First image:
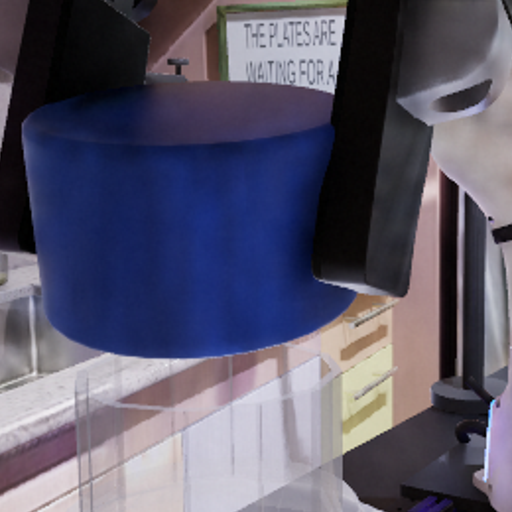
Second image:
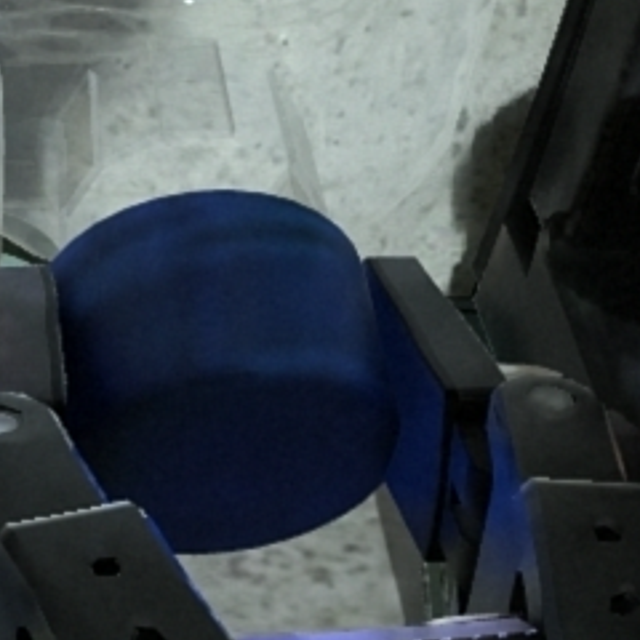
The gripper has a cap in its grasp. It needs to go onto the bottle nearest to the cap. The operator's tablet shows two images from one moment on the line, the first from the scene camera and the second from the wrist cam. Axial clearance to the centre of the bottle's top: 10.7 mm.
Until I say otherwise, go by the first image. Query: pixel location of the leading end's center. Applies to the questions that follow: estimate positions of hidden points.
[207, 295]
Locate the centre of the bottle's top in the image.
[210, 370]
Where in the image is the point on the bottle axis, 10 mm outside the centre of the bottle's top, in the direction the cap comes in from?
[208, 300]
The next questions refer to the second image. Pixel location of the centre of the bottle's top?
[192, 241]
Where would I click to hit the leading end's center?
[198, 296]
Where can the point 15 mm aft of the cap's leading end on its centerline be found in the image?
[213, 395]
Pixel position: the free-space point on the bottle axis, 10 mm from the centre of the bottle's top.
[199, 291]
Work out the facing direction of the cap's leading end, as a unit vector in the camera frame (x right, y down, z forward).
[-0.02, -0.76, 0.65]
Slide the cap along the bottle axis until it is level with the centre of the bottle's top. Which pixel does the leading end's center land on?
[191, 242]
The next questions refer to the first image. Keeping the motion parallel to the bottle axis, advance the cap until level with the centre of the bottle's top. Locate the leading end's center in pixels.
[208, 371]
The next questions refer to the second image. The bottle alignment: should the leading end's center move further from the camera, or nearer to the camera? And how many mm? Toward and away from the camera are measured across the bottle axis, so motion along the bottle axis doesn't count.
nearer, 0.2 mm
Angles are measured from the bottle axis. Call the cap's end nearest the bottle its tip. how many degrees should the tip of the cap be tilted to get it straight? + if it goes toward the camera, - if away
-11°
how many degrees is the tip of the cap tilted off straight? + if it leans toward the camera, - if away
+11°
